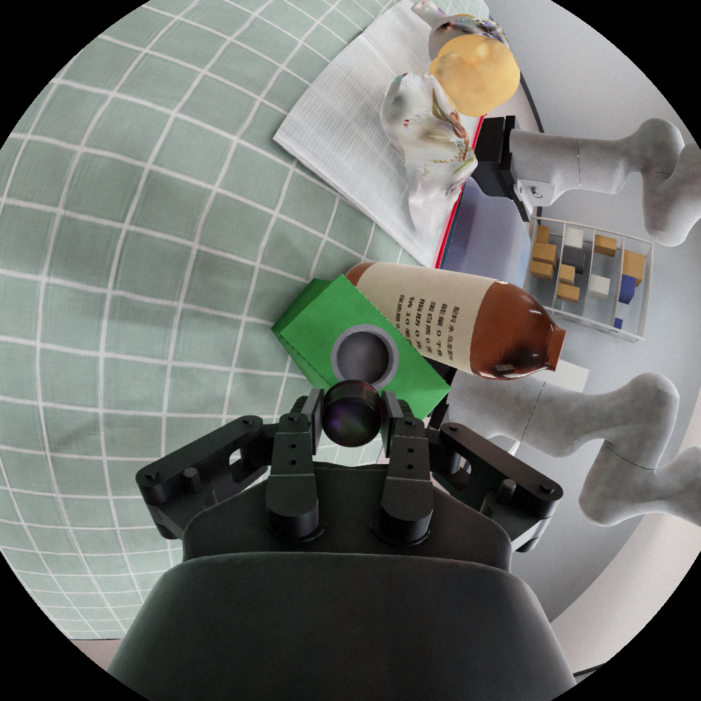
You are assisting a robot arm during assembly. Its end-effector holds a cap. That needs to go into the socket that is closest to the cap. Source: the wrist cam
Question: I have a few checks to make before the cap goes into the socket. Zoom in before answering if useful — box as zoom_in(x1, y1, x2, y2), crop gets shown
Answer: zoom_in(230, 250, 490, 510)
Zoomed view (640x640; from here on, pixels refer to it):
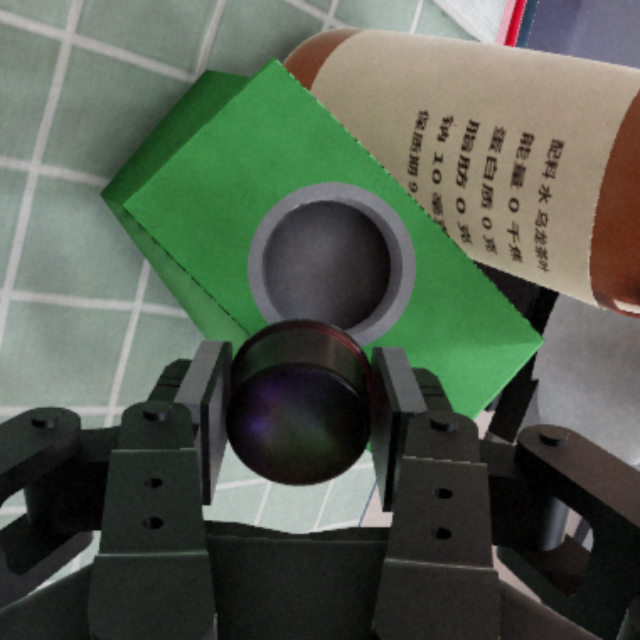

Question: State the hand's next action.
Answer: Swing the cap's back end 8 deg to the right and 18 deg toward the top of the picture, pivoting on its leading end. Move the cap 9.3 mm to the right and 27.0 mm toward the top of the picture. Then push it straight in.
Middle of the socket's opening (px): x=333, y=267
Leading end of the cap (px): x=301, y=383
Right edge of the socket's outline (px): x=402, y=267
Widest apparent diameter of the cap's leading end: 143 px
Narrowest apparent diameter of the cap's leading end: 125 px
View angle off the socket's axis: 9 deg

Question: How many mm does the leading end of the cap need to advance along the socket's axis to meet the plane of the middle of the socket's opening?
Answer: Can't tell exactly from nearly end-on: roughly 0 to 18 mm. A side view would help.
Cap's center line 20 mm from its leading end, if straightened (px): x=312, y=401
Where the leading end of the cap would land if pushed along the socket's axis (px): x=296, y=376
